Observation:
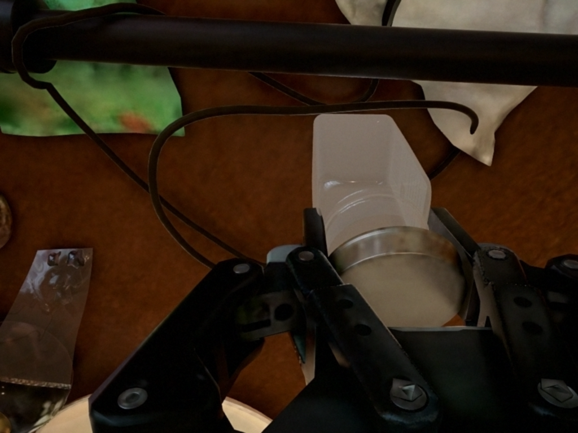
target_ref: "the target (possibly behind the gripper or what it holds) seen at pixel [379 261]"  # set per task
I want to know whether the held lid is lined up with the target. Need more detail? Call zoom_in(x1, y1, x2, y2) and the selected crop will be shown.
zoom_in(270, 200, 480, 410)
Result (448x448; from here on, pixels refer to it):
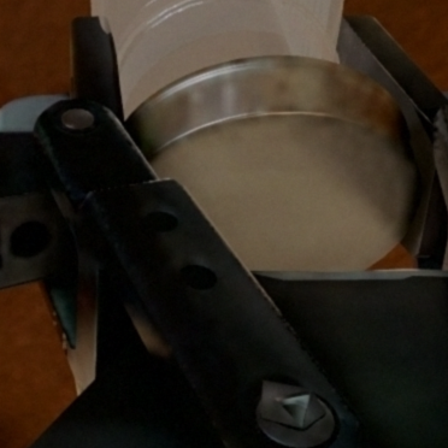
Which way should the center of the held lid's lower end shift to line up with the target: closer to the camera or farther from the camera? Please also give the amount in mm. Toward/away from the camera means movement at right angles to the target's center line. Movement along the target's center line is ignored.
1.7 mm closer
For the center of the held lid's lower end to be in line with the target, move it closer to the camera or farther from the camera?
closer
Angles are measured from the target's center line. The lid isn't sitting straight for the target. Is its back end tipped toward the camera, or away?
Away
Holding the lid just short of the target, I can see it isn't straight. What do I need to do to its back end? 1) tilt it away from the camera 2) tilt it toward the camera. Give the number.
2
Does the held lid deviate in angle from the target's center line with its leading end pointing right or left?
right
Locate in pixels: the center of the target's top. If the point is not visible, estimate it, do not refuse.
(234, 132)
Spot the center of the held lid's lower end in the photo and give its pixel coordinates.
(254, 161)
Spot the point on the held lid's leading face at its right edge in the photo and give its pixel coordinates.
(408, 129)
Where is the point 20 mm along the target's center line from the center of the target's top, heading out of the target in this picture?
(258, 215)
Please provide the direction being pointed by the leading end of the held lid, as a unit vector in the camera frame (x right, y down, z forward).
[0.01, -0.66, 0.75]
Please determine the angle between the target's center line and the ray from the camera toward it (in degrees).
37
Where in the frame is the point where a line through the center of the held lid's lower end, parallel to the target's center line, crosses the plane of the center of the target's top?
(247, 137)
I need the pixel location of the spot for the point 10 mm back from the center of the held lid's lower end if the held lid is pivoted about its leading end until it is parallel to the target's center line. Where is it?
(267, 203)
